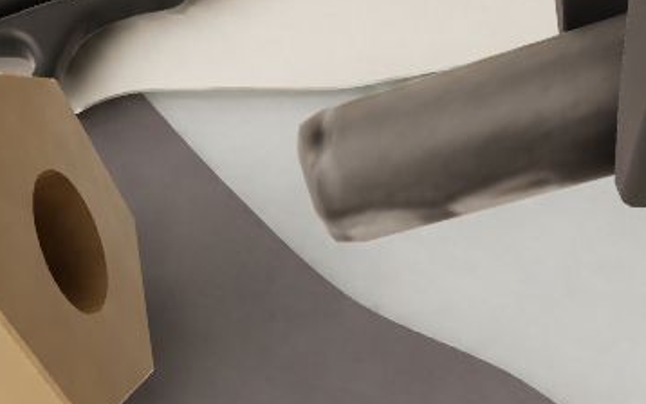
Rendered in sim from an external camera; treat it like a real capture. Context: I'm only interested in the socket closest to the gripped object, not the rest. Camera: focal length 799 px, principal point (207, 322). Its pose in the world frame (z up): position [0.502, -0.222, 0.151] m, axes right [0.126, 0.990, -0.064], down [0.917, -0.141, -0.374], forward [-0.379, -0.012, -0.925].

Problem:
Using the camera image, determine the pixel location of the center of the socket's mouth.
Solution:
(73, 242)
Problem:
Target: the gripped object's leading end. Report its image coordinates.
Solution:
(306, 185)
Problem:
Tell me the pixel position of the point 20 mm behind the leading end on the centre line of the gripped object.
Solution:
(476, 134)
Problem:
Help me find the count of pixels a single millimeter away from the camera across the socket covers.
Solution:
3.2
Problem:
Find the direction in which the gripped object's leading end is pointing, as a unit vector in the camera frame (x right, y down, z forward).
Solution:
[-0.94, 0.25, 0.23]
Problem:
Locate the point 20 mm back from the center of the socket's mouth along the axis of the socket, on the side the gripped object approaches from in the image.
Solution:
(218, 196)
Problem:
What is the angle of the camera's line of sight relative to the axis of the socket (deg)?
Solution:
66
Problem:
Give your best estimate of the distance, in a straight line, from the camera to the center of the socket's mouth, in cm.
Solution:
10.4 cm
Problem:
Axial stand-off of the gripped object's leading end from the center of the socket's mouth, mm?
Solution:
30 mm
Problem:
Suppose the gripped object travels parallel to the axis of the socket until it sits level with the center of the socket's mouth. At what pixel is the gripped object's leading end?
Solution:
(84, 253)
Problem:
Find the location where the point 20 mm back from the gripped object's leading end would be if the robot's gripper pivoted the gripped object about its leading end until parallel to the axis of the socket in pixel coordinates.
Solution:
(477, 132)
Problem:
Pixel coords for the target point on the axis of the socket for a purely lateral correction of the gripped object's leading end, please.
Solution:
(300, 170)
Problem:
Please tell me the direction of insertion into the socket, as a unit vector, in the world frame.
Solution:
[0.00, -0.95, -0.30]
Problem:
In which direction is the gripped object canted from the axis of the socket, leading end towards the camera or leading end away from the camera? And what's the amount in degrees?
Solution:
3° towards
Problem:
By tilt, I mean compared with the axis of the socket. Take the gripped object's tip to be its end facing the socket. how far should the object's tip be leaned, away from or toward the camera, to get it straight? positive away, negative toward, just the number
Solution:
+3°
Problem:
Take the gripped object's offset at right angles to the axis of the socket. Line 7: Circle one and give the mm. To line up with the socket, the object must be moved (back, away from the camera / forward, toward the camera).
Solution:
Forward, toward the camera, 2 mm
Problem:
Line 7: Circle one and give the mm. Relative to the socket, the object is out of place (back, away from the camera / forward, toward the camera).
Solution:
Back, away from the camera, 2 mm
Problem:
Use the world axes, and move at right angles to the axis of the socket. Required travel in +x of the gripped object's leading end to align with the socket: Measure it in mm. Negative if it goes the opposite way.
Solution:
0
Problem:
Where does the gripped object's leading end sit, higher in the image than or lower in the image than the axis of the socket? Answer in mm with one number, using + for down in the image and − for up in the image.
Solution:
+2
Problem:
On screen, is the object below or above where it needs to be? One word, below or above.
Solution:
below
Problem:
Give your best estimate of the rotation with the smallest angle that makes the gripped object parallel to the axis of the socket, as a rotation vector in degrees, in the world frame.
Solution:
[3, 0, -1]
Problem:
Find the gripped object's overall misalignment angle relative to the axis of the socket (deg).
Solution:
3
